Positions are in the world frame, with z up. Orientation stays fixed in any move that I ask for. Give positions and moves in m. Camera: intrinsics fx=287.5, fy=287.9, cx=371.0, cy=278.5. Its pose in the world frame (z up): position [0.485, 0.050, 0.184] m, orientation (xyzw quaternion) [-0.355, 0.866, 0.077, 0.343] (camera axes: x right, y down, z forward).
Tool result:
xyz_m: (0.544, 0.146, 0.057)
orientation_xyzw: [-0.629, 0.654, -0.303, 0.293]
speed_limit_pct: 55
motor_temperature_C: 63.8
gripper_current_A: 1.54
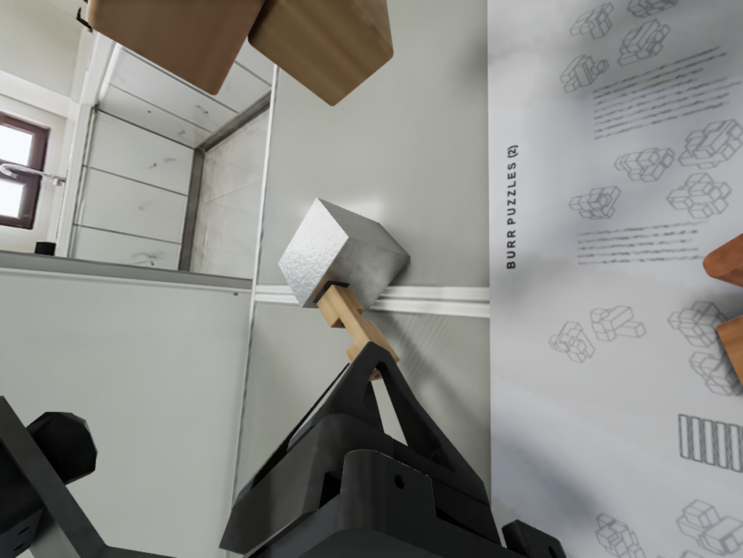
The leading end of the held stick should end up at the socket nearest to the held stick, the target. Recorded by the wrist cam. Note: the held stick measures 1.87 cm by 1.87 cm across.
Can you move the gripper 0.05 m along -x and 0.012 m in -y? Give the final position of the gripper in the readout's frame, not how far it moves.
(0.494, 0.134, 0.057)
